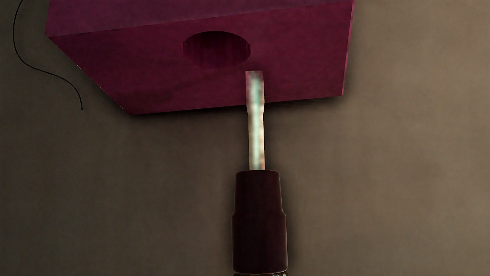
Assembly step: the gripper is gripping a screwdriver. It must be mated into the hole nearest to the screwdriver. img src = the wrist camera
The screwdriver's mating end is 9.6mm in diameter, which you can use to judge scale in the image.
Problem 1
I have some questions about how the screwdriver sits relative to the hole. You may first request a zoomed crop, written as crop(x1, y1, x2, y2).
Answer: crop(120, 0, 360, 240)
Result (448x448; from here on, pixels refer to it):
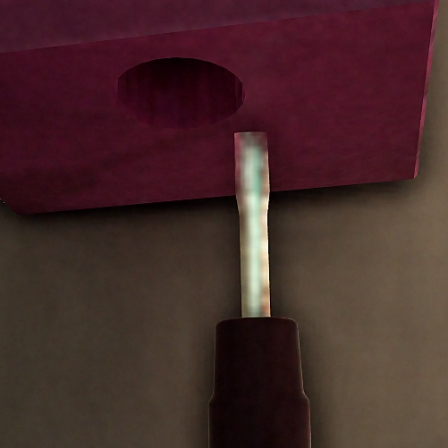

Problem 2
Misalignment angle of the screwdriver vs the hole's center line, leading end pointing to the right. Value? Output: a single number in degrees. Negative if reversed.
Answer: 0

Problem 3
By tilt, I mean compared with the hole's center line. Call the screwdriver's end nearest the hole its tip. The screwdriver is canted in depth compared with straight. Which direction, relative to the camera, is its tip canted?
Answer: Toward the camera

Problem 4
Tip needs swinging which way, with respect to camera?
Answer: Away from the camera.

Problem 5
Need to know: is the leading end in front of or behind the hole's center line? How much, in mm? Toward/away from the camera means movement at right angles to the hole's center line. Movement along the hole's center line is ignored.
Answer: 4.7 mm behind

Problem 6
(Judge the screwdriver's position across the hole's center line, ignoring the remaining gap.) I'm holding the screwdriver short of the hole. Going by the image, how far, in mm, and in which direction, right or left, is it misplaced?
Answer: 8.1 mm, right

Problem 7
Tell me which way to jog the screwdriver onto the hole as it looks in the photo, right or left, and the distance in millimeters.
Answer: Left, 8.1 millimeters
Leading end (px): (250,132)
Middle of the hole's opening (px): (179,95)
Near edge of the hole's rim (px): (175,57)
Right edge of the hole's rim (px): (245,94)
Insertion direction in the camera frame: [-0.03, -0.94, 0.35]
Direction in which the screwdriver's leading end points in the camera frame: [-0.02, -0.98, 0.18]
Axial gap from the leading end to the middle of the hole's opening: 2.2 mm
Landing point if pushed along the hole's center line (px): (250,116)
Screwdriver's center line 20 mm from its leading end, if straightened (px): (257,296)
